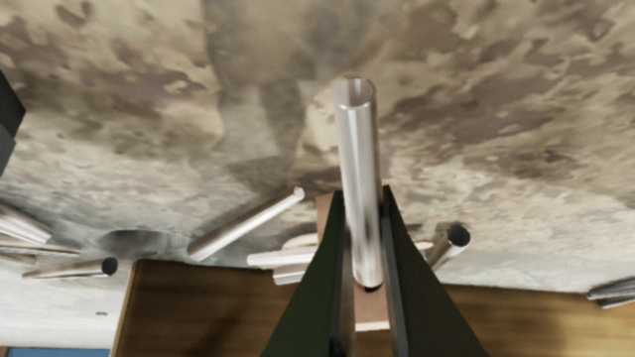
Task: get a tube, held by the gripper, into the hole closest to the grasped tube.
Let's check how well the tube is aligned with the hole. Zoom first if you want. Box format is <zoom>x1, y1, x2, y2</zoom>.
<zoom>300, 190, 440, 330</zoom>
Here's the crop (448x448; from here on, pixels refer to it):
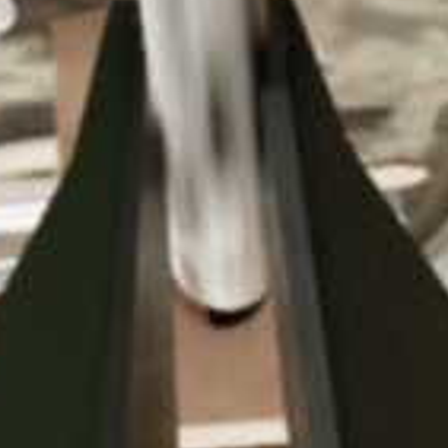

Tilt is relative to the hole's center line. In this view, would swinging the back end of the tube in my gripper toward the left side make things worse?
No

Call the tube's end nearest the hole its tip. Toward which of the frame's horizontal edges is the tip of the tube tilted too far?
Toward the bottom edge

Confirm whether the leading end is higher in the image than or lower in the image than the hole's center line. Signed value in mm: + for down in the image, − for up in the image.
-2
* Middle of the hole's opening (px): (219, 270)
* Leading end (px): (224, 254)
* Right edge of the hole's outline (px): (273, 265)
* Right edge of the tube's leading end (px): (280, 252)
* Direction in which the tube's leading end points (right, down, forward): [0.15, 0.48, 0.87]
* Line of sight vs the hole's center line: 20 degrees
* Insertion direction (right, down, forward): [0.41, 0.42, 0.81]
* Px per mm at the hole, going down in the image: 5.2
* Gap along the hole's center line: 5 mm
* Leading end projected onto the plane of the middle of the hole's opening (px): (232, 260)
